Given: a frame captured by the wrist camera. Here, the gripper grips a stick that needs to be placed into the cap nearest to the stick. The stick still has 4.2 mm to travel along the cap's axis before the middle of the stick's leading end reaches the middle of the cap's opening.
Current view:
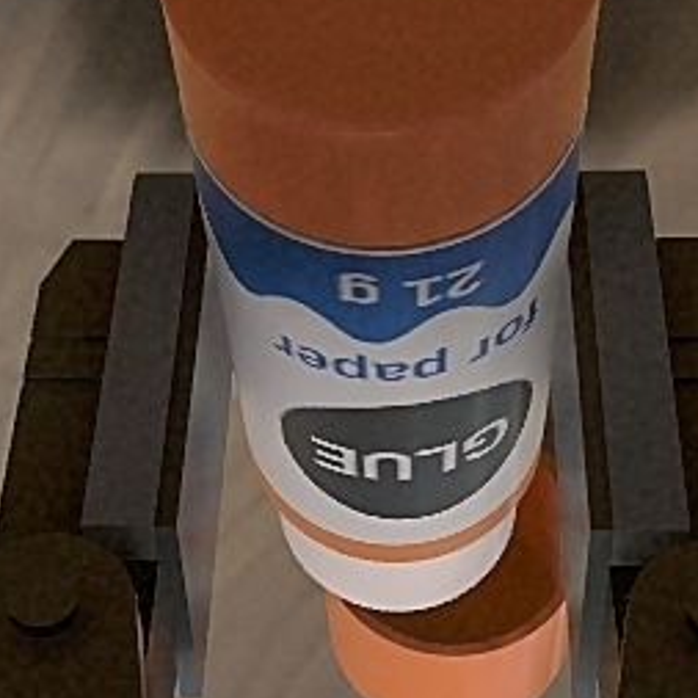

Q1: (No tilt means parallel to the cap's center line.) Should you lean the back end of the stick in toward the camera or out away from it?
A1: away
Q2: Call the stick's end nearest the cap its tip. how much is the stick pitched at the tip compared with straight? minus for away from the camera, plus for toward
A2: -5°
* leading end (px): [396, 497]
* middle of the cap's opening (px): [451, 530]
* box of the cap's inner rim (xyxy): [332, 425, 569, 642]
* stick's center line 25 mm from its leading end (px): [393, 403]
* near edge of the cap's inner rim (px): [452, 645]
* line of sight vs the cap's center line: 24°
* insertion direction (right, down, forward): [0.08, 0.52, 0.85]
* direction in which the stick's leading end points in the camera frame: [0.08, 0.45, 0.89]
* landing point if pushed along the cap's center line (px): [397, 514]
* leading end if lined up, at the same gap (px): [451, 513]
